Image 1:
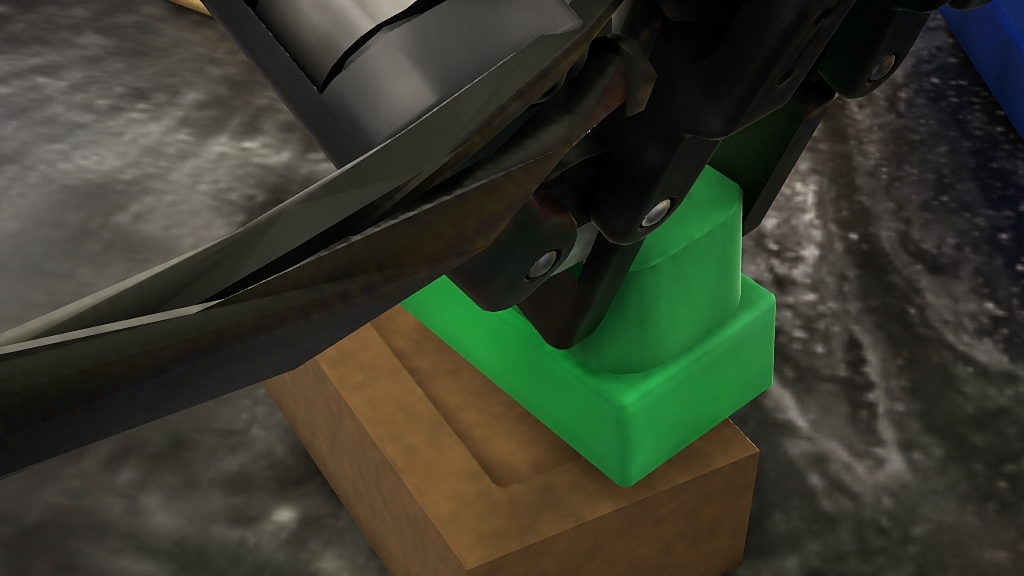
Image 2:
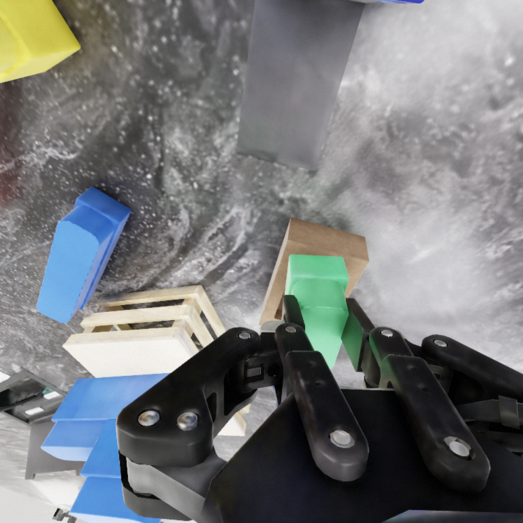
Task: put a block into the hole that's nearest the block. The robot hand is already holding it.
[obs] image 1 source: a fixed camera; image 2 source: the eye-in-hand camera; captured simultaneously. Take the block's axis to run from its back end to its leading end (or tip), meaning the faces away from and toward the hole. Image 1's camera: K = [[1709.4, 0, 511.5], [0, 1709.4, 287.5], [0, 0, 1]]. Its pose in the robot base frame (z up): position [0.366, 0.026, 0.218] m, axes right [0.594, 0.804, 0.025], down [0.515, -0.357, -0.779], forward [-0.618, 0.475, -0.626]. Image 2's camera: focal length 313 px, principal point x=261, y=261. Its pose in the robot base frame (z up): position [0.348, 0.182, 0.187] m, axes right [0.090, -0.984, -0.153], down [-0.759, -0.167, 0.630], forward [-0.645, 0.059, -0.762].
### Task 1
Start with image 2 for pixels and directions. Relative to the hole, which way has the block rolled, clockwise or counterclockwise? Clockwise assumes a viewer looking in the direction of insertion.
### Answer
counterclockwise
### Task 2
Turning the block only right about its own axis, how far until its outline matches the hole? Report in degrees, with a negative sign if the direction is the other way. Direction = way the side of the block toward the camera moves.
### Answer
+10
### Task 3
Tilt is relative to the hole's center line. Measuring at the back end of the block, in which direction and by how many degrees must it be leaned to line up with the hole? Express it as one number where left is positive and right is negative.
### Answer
+7°
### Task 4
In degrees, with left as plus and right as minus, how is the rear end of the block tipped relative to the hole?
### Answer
-7°
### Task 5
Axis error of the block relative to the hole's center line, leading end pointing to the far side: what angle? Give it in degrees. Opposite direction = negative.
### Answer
-1
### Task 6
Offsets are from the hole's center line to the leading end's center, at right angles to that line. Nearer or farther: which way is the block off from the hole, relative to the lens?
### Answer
Nearer
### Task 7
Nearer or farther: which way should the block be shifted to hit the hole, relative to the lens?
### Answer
Farther
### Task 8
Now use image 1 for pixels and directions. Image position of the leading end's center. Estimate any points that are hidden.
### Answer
x=563, y=329
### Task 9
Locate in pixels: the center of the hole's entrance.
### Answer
x=489, y=339
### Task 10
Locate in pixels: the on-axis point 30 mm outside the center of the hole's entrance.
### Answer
x=492, y=198
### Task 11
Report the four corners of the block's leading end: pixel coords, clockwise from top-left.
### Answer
x=368, y=280, x=513, y=194, x=777, y=382, x=624, y=492
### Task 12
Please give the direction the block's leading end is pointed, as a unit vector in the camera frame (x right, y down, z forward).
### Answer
[0.08, 0.73, 0.68]
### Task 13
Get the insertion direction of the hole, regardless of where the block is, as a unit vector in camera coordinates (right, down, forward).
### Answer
[-0.02, 0.78, 0.63]
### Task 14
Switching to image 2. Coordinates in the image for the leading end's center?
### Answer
x=309, y=293
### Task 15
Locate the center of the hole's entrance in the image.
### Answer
x=305, y=296
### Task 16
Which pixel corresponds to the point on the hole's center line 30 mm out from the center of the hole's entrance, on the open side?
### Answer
x=303, y=329
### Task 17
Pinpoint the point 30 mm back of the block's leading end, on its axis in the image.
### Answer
x=313, y=331
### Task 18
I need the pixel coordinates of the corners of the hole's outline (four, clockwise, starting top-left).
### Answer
x=296, y=257, x=344, y=270, x=313, y=328, x=273, y=318
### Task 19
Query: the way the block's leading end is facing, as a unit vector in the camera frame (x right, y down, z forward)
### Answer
[0.03, -0.65, 0.76]
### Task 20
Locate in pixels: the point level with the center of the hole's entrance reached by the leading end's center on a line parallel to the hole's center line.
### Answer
x=310, y=277
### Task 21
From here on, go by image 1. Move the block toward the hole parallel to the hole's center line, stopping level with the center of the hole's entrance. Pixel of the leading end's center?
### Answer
x=559, y=400
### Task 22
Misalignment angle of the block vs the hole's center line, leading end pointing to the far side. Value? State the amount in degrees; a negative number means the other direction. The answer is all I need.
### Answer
+4
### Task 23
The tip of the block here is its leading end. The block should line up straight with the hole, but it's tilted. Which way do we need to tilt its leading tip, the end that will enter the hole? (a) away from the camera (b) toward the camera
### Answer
b
